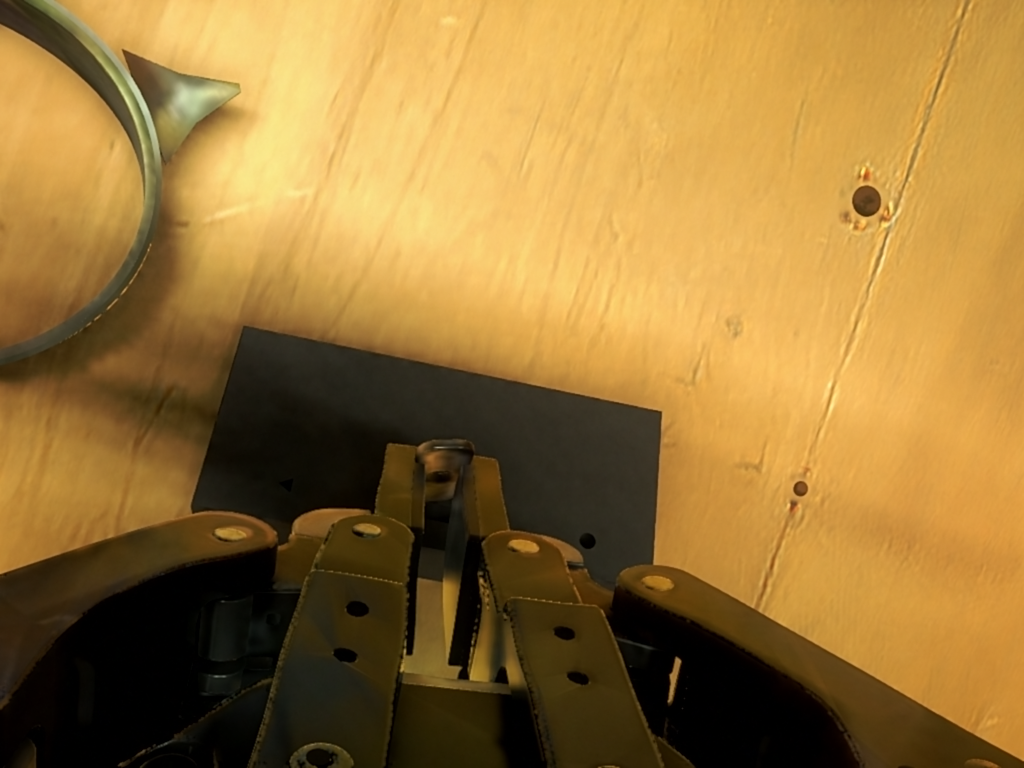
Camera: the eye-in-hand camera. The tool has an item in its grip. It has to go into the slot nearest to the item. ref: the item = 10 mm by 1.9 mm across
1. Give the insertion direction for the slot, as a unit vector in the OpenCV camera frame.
[-0.20, 0.45, 0.87]
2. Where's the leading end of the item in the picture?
(431, 497)
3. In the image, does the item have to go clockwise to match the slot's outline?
Yes.
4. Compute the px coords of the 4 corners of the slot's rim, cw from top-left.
(412, 499), (470, 510), (467, 526), (409, 515)
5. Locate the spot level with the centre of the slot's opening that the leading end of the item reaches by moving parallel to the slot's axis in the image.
(426, 509)
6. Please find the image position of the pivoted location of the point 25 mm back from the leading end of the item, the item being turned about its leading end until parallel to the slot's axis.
(449, 445)
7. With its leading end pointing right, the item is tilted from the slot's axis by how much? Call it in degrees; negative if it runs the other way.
0
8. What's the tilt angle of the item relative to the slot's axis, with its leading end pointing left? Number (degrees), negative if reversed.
0
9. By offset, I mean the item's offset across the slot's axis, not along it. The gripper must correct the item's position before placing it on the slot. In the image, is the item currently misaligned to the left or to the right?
To the left
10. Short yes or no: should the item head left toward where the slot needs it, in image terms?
No
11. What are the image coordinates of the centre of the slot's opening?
(440, 513)
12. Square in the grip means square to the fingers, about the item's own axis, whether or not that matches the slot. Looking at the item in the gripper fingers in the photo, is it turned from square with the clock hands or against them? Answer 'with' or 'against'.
against
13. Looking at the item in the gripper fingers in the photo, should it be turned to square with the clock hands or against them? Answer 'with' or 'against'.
with
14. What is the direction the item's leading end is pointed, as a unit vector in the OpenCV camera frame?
[-0.19, 0.45, 0.87]
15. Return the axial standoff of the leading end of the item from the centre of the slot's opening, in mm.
6.7 mm
